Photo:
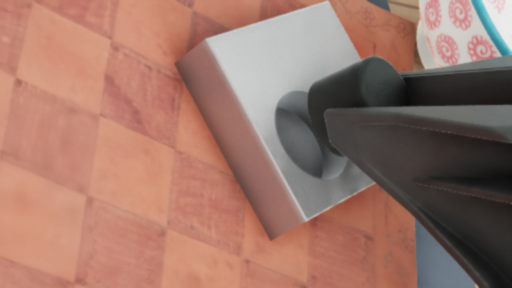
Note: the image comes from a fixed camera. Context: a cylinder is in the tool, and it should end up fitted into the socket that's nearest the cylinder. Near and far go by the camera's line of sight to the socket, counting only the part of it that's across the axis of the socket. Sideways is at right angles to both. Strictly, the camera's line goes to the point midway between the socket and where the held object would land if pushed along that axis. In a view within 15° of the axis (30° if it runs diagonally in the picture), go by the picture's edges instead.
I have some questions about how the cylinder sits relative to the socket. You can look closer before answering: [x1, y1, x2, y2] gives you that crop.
[230, 0, 400, 170]
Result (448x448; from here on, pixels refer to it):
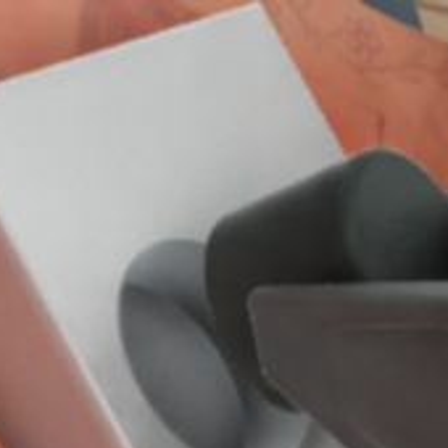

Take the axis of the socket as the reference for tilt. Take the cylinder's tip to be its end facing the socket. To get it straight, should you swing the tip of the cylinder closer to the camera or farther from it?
farther

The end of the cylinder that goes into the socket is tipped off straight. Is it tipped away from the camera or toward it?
toward

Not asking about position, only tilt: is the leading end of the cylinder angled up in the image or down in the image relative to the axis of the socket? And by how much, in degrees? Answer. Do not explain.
8° up

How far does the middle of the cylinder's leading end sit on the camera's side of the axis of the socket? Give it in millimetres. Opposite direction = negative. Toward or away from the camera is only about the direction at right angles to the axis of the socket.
-9.3

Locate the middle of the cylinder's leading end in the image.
(271, 312)

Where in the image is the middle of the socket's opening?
(216, 354)

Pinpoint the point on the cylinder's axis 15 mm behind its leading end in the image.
(362, 273)

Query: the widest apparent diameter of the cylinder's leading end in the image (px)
218

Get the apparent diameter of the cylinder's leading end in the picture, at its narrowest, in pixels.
115

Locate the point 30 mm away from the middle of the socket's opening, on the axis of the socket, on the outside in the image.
(375, 254)

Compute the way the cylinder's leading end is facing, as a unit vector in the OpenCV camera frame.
[-0.74, 0.32, 0.59]

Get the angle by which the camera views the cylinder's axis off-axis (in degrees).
58

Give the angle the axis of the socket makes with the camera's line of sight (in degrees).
51

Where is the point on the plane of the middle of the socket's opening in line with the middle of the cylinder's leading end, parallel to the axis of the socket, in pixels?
(251, 325)
